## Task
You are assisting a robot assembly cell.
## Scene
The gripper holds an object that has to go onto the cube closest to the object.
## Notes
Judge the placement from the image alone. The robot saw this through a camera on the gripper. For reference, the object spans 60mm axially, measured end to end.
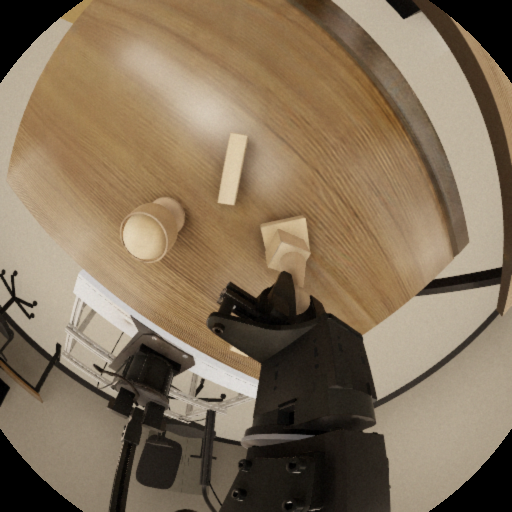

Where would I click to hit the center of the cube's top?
[289, 260]
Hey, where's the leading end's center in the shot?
[292, 263]
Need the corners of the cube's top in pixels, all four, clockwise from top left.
[281, 240], [311, 253], [295, 278], [266, 267]
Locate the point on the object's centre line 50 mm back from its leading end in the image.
[295, 300]
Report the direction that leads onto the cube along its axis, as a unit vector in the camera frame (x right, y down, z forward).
[-0.02, -0.49, 0.87]
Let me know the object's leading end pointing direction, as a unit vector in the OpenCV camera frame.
[0.09, -0.50, 0.86]
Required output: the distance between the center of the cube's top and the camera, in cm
19.3 cm
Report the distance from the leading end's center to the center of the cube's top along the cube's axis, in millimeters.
2 mm
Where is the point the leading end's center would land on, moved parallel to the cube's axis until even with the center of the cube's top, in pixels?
[292, 262]
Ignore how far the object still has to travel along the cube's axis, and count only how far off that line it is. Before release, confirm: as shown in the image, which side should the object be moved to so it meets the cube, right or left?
Left
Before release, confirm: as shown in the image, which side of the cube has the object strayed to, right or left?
Right
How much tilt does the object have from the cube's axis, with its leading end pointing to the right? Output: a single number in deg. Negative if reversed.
6
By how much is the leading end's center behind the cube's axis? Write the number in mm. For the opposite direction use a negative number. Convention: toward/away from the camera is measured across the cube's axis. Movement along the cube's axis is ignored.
3
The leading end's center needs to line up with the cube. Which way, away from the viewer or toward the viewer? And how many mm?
toward, 3 mm
